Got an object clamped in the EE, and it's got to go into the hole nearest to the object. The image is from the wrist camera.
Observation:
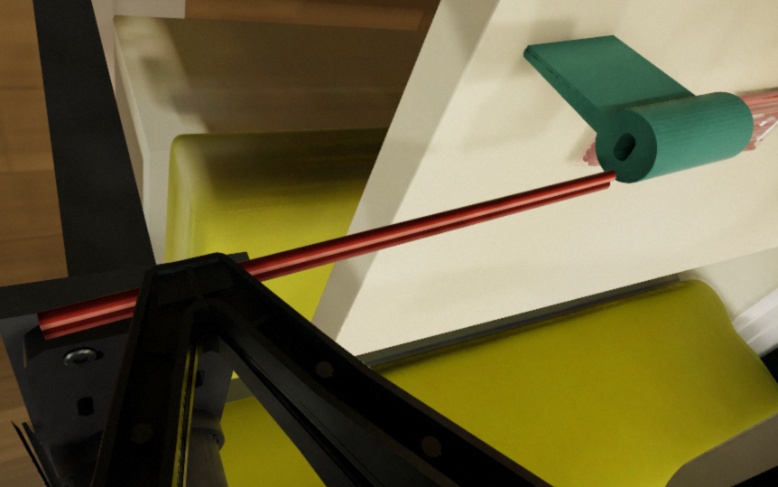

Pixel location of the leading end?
(608, 179)
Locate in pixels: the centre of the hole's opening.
(624, 147)
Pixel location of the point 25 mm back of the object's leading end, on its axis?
(536, 198)
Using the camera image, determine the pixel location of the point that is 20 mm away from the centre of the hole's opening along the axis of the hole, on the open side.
(566, 159)
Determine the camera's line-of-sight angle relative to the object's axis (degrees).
39
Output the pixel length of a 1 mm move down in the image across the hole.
3.8
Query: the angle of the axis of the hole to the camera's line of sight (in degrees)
42
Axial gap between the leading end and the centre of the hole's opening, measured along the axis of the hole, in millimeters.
10 mm
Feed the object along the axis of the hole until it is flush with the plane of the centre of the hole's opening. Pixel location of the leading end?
(637, 172)
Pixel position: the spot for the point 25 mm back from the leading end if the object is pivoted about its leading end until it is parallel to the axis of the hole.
(530, 198)
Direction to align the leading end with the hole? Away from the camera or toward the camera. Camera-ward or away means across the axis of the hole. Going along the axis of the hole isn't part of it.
away
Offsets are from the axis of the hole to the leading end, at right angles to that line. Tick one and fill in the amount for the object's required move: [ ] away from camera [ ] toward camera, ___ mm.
Away from camera, 2 mm
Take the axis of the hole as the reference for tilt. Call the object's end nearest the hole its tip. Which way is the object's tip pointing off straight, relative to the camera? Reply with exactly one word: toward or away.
away
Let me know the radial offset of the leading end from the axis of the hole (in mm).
8
